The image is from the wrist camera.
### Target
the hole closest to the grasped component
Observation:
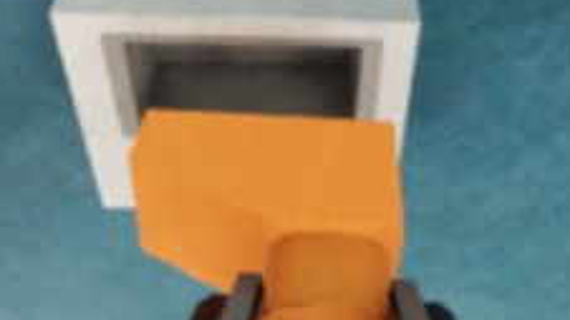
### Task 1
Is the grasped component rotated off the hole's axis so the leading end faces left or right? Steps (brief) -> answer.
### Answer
Leading end at x=271, y=162
30 mm back along its center line: x=259, y=246
If it were straight, that would be at x=265, y=257
The difference has a component of 7.6 px left
At about 4.27 px/mm, that's 7.6 / 4.27 = 1.8 mm
Its rear end leans asin(1.8 / 30) = 3° that way, so its leading end points right
Answer: right
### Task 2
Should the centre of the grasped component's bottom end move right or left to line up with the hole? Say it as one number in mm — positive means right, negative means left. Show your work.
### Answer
Leading end at x=271, y=162, hole at x=246, y=91
Gap along the axis ≈ 27.9 mm
Pushed straight in, it lands at x=275, y=93
Its miss has a component of 29.4 px right
Scale that way ≈ 3.38 px/mm
Offset = 29.4 / 3.38 = 8.7 mm
Answer: -8.7
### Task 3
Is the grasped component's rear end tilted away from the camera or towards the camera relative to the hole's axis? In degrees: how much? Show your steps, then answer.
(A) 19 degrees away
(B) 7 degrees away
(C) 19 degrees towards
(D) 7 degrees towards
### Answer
If it were straight, the grasped component would be seen about 48° from end-on
It's seen about 41° from end-on
Its rear end leans 48 - 41 = 7° towards the camera, so its leading end points away from the camera
Answer: D
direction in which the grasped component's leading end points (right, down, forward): [0.01, -0.56, 0.83]
